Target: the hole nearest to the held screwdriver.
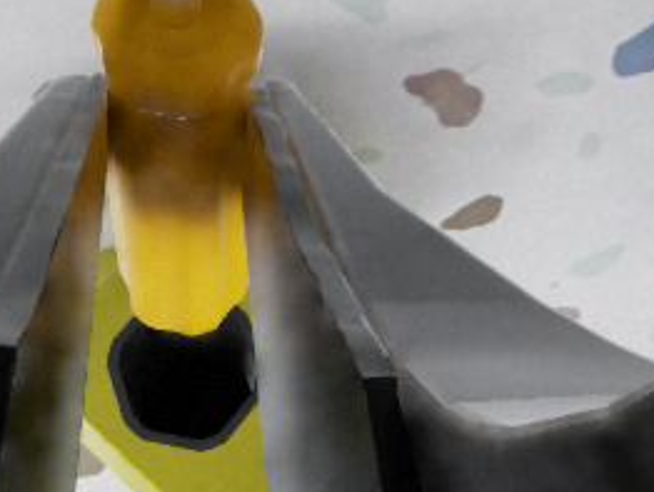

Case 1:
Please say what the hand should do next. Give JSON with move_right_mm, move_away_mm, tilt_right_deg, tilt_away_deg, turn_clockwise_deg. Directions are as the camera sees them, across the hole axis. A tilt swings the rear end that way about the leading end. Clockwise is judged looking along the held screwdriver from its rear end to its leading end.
{"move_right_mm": -2.8, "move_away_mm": -3.0, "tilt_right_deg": -4, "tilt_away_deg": -3, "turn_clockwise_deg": 0}
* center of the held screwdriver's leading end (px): (184, 277)
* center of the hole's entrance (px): (186, 367)
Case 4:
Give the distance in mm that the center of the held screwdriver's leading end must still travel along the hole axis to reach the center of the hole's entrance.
Unclear when looking along the axis: roughly 20 to 43 mm. A side view would settle it.
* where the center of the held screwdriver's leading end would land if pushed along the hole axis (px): (199, 344)
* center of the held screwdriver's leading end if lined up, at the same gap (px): (170, 303)
